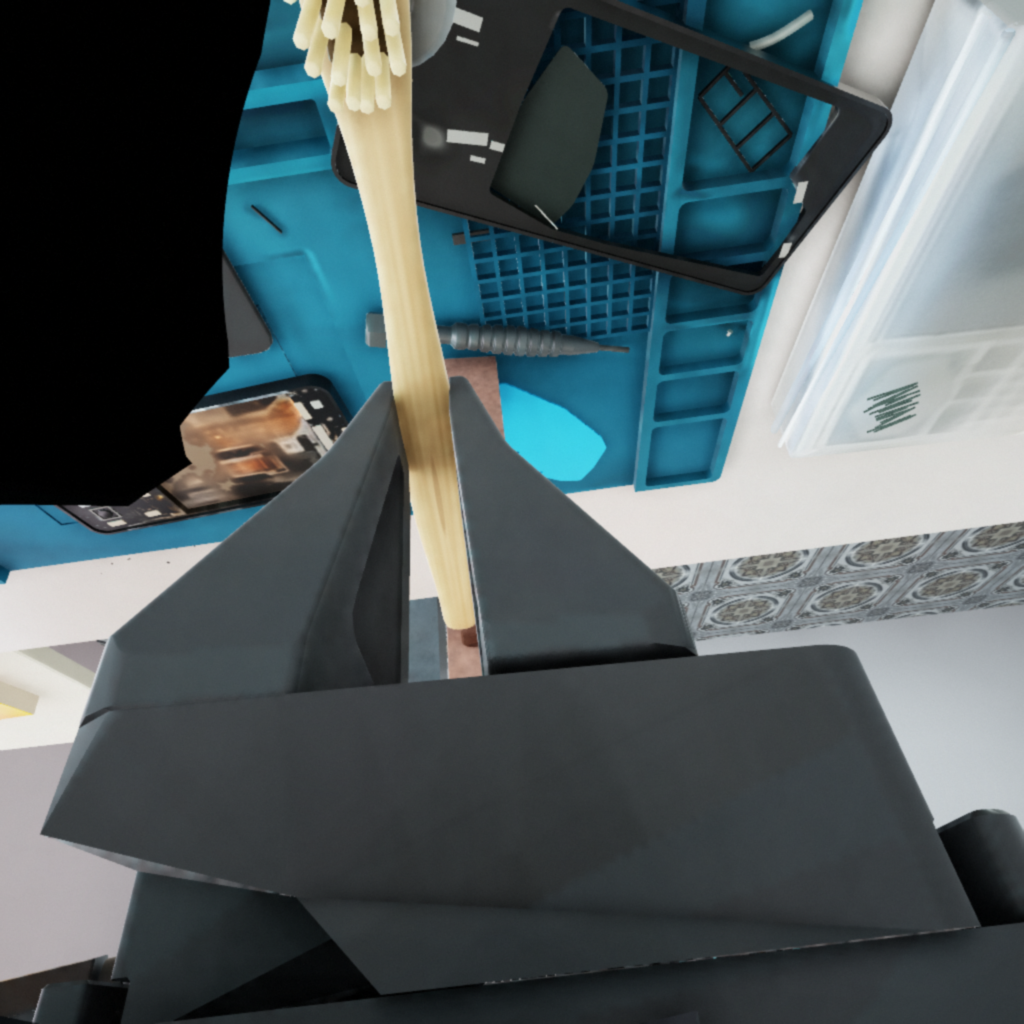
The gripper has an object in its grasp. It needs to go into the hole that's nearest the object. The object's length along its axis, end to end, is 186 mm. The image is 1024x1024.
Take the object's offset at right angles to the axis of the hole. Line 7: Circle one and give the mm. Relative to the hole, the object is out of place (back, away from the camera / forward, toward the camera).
Back, away from the camera, 1.1 mm

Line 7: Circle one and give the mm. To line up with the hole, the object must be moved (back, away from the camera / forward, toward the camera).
Forward, toward the camera, 1.1 mm

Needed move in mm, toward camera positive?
1.1 mm

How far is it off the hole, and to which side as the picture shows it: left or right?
6.0 mm to the left

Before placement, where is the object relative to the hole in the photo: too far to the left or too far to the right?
It's too far to the left.
